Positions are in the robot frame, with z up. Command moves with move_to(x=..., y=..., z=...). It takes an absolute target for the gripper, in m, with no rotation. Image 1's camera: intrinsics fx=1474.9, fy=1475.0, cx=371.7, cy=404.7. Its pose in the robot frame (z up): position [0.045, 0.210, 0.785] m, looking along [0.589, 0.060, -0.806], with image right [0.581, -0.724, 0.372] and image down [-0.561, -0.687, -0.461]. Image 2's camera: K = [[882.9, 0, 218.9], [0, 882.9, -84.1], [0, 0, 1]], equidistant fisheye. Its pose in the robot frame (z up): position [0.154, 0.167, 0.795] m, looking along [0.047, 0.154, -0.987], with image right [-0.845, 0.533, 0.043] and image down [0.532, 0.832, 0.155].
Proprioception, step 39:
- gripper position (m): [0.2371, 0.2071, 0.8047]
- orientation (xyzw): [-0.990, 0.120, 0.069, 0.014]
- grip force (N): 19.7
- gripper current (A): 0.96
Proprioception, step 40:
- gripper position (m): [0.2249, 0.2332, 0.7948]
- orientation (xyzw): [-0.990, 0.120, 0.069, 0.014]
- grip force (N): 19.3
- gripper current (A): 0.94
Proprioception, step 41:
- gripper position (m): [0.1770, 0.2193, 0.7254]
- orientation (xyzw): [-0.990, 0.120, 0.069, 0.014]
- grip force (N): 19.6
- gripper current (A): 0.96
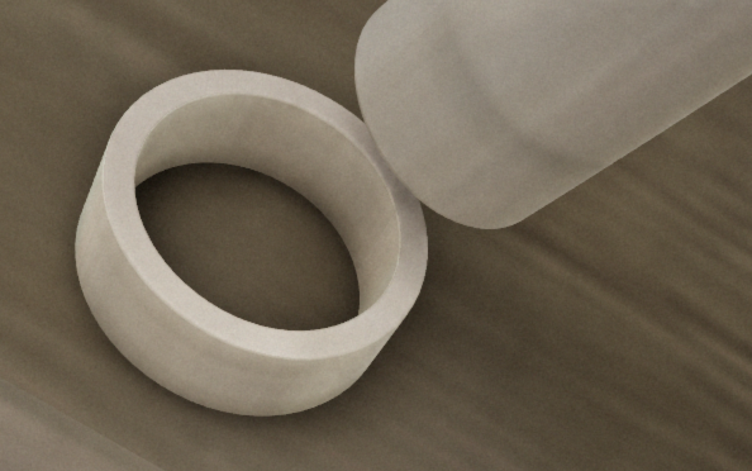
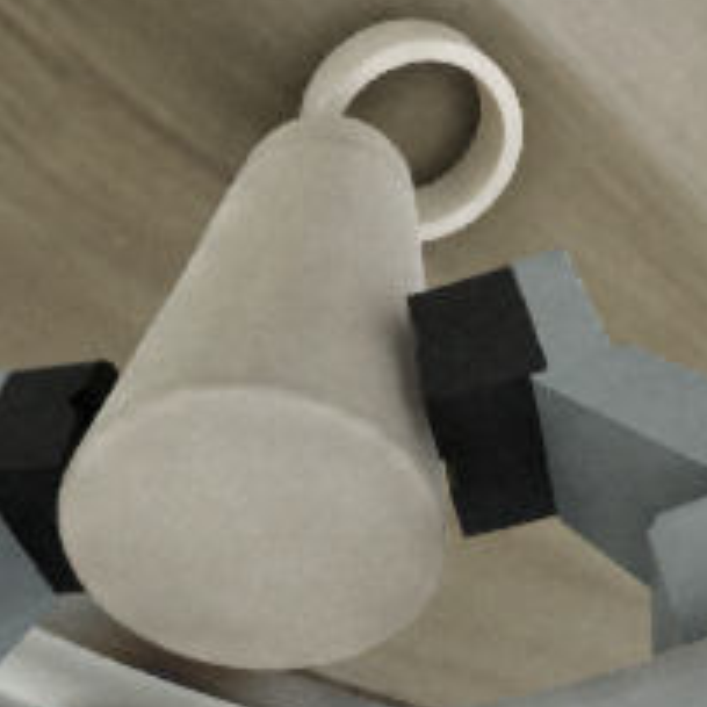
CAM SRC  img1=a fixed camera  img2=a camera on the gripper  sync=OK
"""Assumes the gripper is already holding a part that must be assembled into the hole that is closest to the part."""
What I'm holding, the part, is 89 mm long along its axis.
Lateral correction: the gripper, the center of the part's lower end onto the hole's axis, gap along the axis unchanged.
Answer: move_to(x=0.1589, y=0.2271, z=0.7254)
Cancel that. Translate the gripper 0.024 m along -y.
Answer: move_to(x=0.1770, y=0.1953, z=0.7254)
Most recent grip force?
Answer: 19.6 N
